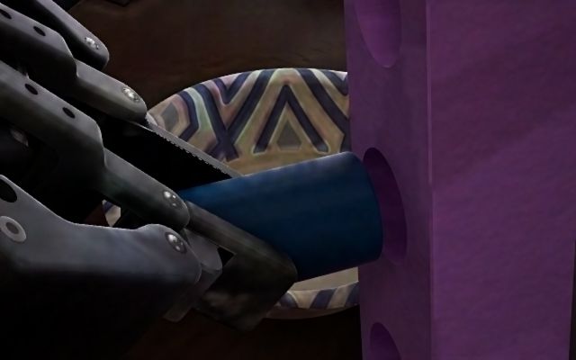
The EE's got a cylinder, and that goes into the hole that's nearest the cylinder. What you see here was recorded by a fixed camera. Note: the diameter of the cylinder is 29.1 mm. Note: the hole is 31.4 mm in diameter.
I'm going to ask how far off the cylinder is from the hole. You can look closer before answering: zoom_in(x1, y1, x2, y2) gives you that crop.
zoom_in(220, 90, 470, 340)
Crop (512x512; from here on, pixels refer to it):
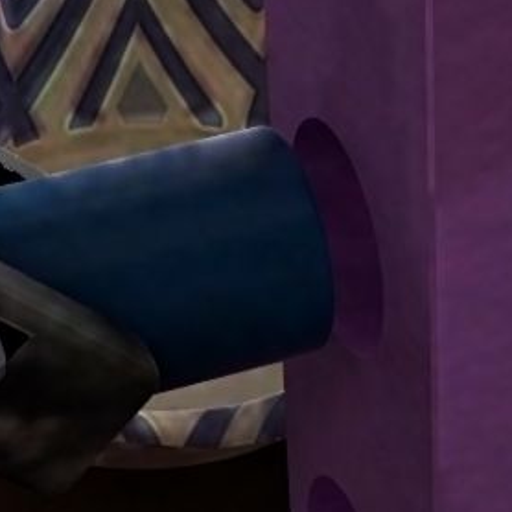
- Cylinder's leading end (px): (293, 237)
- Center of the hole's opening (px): (335, 238)
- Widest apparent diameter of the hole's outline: 246 px
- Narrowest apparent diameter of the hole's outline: 75 px
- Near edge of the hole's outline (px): (374, 229)
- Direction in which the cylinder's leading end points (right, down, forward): [0.95, -0.22, 0.23]
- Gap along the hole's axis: 6.8 mm
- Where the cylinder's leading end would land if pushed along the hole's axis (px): (344, 226)
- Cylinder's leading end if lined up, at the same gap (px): (285, 249)
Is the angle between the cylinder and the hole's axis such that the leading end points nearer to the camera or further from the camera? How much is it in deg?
0.0°
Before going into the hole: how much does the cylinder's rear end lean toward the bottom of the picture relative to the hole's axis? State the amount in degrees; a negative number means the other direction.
0.8
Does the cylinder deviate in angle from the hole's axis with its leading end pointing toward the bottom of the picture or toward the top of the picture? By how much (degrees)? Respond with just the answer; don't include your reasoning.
0.8° up
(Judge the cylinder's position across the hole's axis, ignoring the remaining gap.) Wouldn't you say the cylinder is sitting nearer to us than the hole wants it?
Yes
